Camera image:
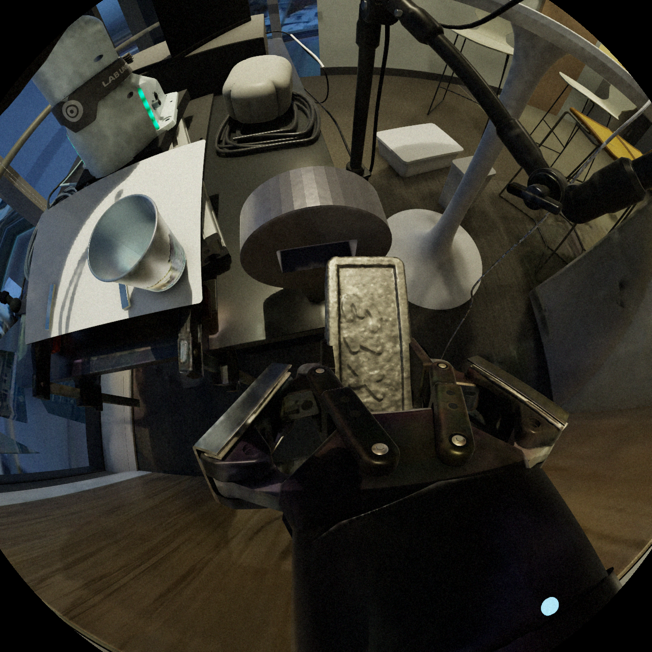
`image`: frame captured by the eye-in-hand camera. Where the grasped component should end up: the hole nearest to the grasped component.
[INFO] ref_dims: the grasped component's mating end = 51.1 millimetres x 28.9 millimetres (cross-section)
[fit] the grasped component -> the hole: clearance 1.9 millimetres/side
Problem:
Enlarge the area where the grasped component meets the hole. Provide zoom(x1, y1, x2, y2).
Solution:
zoom(200, 120, 510, 430)
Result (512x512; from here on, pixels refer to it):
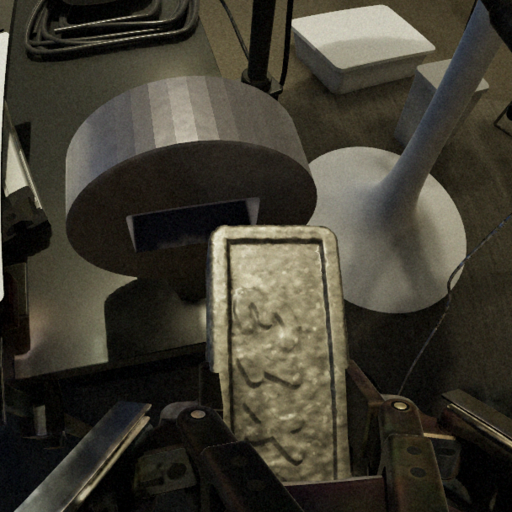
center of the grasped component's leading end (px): (268, 236)
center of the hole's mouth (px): (193, 225)
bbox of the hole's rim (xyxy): [123, 196, 260, 253]
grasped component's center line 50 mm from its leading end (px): (275, 357)
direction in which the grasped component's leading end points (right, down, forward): [-0.02, -0.98, 0.18]
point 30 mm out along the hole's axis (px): (204, 290)
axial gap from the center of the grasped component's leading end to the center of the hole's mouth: 12 mm
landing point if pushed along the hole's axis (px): (262, 212)
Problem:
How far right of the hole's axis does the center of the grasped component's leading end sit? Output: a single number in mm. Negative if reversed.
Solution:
30
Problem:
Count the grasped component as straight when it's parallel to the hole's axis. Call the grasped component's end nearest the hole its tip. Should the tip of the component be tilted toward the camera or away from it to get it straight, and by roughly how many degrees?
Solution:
Away from the camera, 4.3°
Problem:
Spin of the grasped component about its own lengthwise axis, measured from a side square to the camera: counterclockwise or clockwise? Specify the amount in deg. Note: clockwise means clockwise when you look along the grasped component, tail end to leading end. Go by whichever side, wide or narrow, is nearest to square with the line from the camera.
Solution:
clockwise, 10.1 degrees
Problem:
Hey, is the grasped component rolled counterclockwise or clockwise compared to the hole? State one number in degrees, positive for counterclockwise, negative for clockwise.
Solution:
-1.3
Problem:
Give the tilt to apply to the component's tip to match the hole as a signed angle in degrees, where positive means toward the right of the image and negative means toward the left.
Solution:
-8.4°
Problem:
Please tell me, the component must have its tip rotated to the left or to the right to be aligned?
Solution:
To the left.
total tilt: 9.5 degrees
